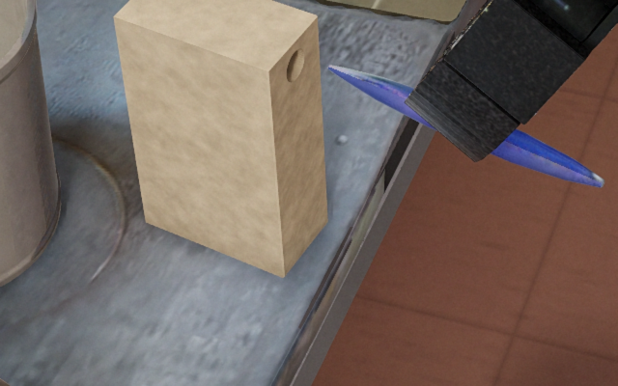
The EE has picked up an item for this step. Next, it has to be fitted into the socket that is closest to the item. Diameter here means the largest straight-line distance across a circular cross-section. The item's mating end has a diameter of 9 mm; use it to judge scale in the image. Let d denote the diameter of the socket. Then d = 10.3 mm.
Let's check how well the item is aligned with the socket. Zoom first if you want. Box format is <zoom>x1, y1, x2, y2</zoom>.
<zoom>270, 0, 440, 170</zoom>
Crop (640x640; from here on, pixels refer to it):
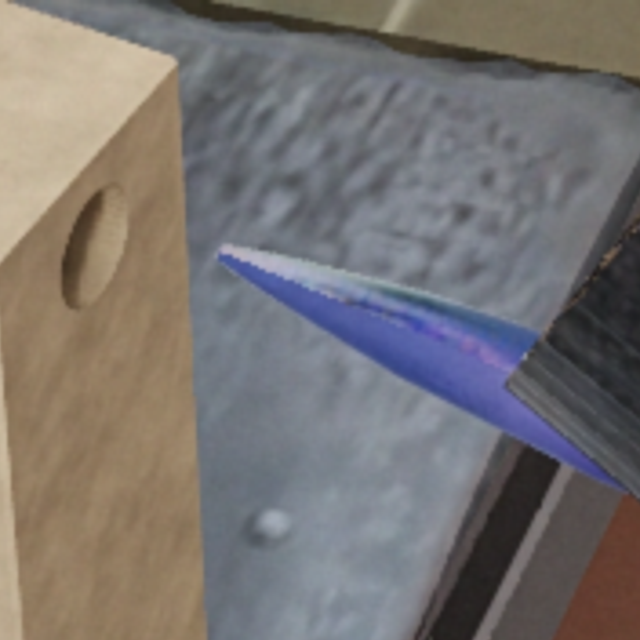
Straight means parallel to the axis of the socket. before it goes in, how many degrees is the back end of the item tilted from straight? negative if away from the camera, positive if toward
-6.5°
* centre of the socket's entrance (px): (94, 247)
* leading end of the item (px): (219, 251)
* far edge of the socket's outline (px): (120, 255)
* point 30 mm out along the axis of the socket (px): (435, 366)
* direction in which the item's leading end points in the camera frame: [-0.88, -0.40, 0.27]
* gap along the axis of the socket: 0.0105 m
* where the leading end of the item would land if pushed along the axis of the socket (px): (101, 210)
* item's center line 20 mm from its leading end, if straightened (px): (449, 331)
